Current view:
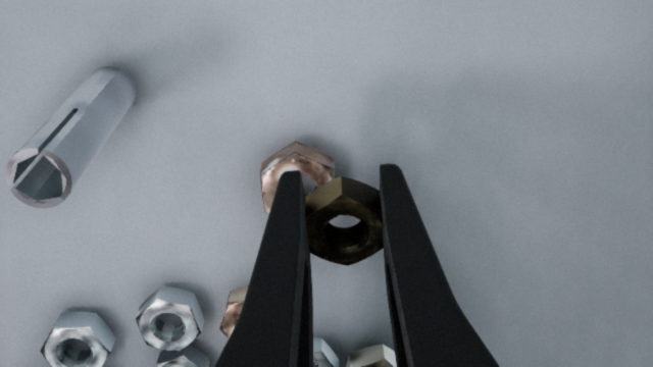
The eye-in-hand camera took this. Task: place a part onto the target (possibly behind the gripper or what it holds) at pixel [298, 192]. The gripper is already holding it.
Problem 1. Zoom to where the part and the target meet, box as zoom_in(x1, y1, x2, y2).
zoom_in(210, 80, 490, 360)
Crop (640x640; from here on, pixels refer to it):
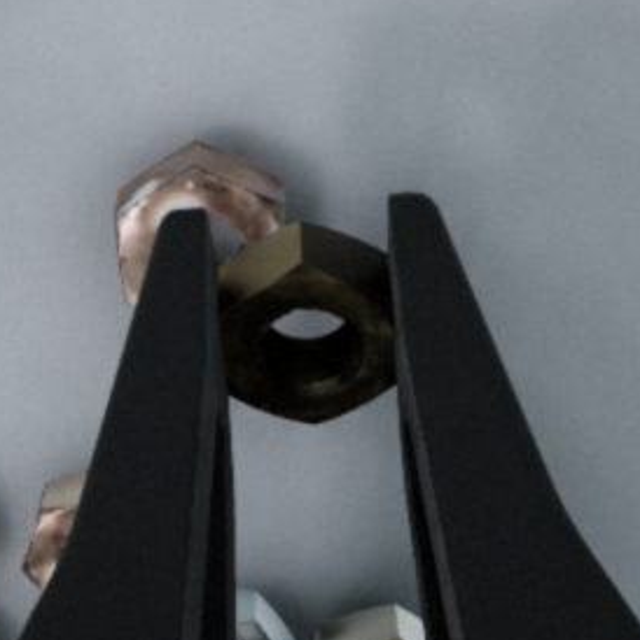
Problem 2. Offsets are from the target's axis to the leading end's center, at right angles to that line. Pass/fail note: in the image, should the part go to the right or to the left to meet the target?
To the left
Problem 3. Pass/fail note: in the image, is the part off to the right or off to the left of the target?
Off to the right
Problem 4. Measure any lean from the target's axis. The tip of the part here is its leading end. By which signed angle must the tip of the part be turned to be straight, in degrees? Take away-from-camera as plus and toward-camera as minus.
+12°
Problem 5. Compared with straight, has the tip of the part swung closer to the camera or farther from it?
closer
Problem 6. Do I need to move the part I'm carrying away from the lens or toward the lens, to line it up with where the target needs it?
I need to move it away from the lens.
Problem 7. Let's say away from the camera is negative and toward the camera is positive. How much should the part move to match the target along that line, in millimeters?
-4.7 mm
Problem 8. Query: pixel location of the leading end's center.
(306, 297)
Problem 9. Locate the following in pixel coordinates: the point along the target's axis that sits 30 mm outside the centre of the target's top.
(193, 416)
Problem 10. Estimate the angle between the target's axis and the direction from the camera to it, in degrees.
25°
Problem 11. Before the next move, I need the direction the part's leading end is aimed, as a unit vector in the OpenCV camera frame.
[-0.01, -0.58, 0.81]
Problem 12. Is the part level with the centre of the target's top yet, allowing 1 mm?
no
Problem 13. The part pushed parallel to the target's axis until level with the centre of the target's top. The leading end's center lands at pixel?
(300, 211)
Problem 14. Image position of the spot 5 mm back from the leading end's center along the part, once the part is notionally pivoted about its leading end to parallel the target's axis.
(307, 324)
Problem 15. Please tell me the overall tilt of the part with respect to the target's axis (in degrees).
12°
